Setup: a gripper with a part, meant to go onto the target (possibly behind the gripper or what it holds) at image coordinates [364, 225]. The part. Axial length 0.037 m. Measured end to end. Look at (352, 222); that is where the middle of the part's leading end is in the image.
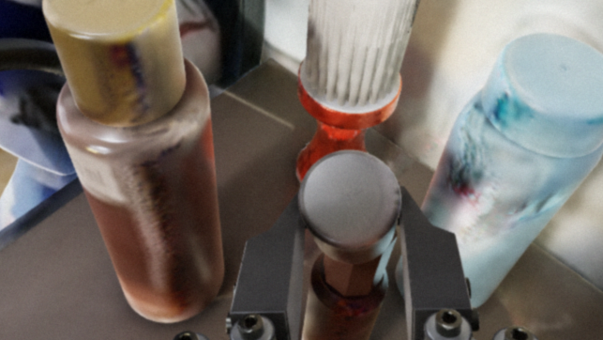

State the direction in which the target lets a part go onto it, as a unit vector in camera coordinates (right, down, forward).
[-0.07, 0.62, 0.78]

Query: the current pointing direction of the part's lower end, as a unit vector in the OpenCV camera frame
[0.10, 0.31, 0.95]

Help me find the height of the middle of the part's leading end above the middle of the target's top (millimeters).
5.8 mm

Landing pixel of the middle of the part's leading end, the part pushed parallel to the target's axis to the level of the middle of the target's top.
(350, 230)

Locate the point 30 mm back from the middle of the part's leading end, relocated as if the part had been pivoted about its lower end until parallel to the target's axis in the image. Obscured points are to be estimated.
(365, 169)

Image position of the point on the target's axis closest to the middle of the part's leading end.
(366, 217)

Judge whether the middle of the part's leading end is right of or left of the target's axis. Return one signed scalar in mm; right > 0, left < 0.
-4.3

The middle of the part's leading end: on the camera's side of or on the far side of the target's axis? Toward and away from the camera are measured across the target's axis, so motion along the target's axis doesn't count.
Camera's side

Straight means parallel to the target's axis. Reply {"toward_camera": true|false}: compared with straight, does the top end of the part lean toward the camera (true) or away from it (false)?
{"toward_camera": true}

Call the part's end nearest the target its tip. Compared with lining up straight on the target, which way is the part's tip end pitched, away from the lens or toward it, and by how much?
Away from the lens, 22°
